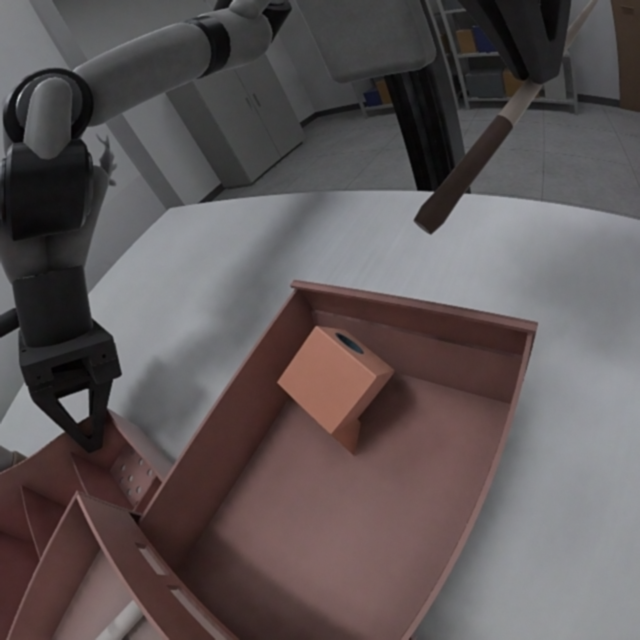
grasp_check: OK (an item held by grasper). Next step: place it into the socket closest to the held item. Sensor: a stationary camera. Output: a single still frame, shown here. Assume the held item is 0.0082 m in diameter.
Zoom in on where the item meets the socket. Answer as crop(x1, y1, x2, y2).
crop(200, 110, 510, 420)
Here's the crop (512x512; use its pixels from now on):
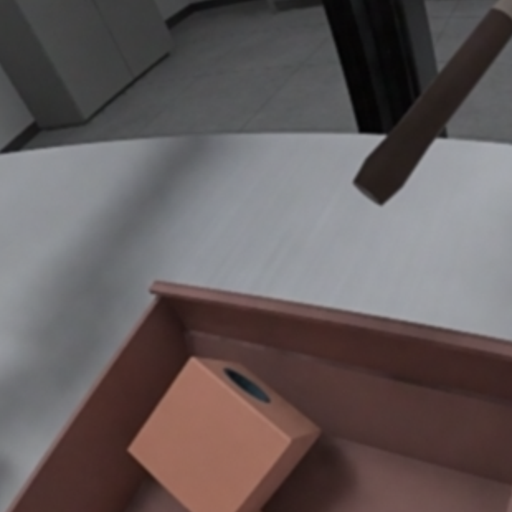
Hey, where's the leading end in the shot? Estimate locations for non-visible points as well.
(367, 194)
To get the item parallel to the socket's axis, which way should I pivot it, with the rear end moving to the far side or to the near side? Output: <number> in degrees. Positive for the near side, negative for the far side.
-4
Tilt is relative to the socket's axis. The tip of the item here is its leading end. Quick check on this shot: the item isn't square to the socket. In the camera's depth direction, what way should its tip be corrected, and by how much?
Toward the camera, 4°
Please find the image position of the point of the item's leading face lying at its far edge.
(365, 196)
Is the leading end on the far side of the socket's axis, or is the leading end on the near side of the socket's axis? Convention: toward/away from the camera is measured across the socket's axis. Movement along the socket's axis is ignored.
near side
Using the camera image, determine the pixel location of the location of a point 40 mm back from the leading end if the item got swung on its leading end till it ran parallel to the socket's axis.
(471, 35)
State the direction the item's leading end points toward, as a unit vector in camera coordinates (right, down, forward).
[-0.60, 0.75, 0.28]
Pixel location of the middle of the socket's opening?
(247, 385)
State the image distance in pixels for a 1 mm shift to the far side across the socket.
1.0
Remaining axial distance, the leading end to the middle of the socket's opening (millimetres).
42.1 mm
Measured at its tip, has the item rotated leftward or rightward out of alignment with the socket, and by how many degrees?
Leftward, 4°
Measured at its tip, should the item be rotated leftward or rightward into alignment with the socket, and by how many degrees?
Rightward, 4°
